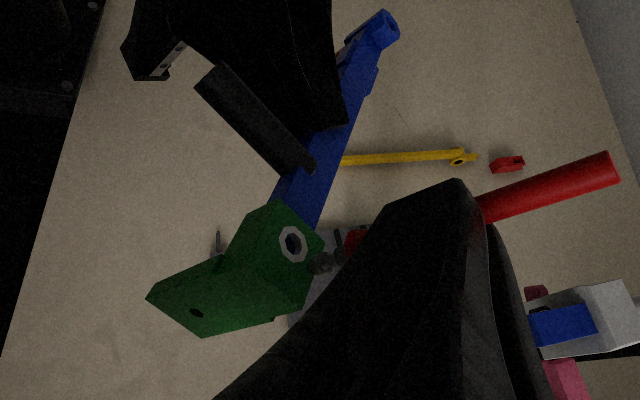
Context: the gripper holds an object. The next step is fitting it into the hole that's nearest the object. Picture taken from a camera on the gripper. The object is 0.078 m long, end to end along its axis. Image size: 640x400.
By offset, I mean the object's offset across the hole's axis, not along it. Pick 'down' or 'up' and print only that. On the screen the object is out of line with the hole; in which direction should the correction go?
up
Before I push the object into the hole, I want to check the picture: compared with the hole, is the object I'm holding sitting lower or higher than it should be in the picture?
lower
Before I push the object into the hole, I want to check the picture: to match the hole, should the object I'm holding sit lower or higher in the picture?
higher
